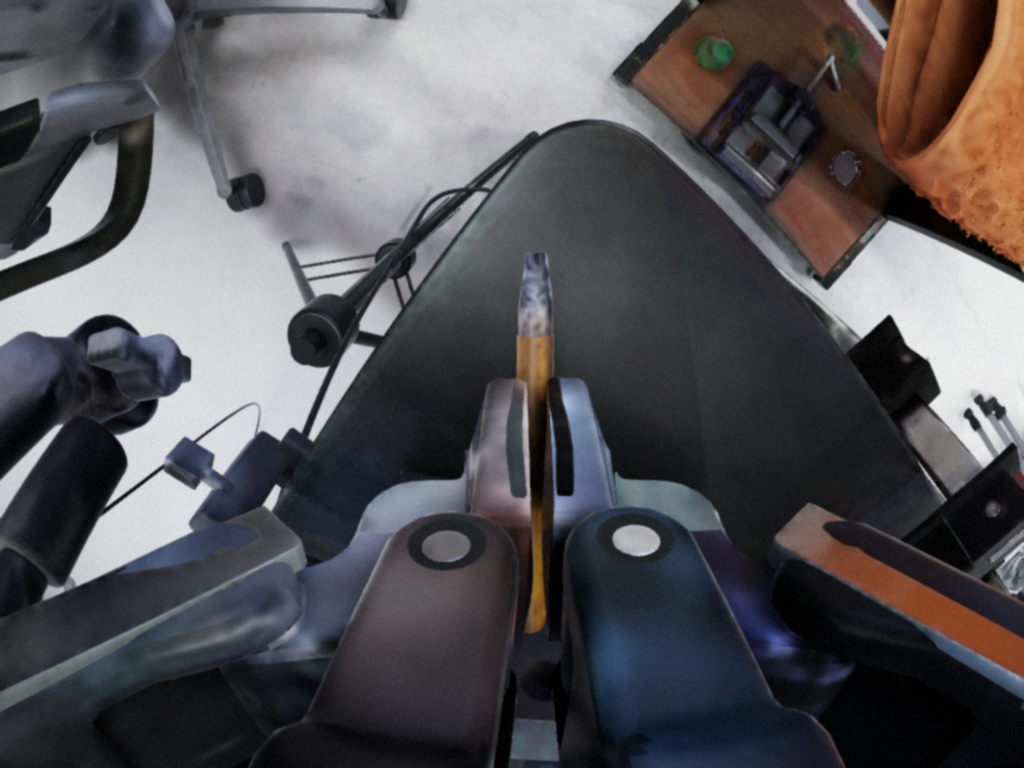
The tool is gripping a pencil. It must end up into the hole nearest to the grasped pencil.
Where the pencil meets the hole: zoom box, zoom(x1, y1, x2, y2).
zoom(400, 440, 700, 740)
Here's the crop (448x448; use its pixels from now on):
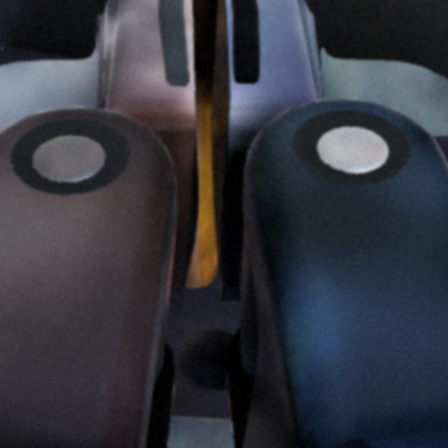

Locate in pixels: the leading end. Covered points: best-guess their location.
(194, 277)

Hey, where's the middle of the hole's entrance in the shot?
(214, 359)

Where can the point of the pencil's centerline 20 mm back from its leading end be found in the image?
(196, 160)

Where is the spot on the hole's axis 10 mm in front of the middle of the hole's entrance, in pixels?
(226, 325)

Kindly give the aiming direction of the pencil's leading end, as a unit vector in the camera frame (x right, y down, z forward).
[0.00, 0.97, 0.26]

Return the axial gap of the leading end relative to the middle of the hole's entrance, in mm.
9

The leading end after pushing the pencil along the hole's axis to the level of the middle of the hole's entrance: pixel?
(184, 310)

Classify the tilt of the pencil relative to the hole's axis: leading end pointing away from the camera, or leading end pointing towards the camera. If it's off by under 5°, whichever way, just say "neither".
Towards

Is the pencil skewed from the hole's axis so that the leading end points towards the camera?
Yes

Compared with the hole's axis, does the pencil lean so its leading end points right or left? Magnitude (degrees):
10.2° right

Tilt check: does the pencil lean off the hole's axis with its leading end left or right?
Right

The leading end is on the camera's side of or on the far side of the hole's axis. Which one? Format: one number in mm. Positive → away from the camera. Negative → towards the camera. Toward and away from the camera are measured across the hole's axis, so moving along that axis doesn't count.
+7

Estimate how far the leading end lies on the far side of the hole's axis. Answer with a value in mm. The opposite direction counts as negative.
+7
